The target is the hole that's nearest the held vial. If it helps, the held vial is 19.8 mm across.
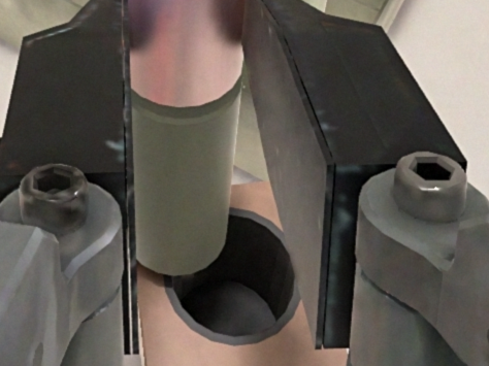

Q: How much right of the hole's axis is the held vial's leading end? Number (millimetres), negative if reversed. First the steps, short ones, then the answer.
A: Leading end at (174, 232), hole at (232, 272)
Gap along the axis ≈ 2.6 mm
Pushed straight in, it lands at (174, 238)
Its miss has a component of 60.4 px left
Scale that way ≈ 5.22 px/mm
Offset = 60.4 / 5.22 = 11.6 mm
Answer: -11.6

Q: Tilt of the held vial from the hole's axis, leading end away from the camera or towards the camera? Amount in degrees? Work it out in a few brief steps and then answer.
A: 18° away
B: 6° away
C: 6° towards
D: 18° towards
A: Leading end at (174, 232)
50 mm back along its center line: (179, 60)
If it were straight, that would be at (175, 89)
The difference has a component of 30.6 px away from the camera
At about 5.43 px/mm, that's 30.6 / 5.43 = 5.6 mm
Its back end leans asin(5.6 / 50) = 6° that way, so its leading end points towards the camera
Answer: C

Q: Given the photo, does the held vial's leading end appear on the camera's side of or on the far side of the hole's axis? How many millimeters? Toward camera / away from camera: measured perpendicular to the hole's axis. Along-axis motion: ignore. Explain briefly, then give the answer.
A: Leading end at (174, 232), hole at (232, 272)
Gap along the axis ≈ 2.6 mm
Pushed straight in, it lands at (174, 238)
Its miss has a component of 28.1 px away from the camera
Scale that way ≈ 5.03 px/mm
Offset = 28.1 / 5.03 = 5.6 mm
Answer: Far side, 5.6 mm

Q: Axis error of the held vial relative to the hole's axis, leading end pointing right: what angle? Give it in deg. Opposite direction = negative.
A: 0

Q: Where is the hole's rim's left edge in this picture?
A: (170, 266)

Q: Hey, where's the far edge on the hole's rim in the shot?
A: (235, 214)

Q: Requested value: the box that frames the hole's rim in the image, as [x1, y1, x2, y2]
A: [171, 215, 294, 336]
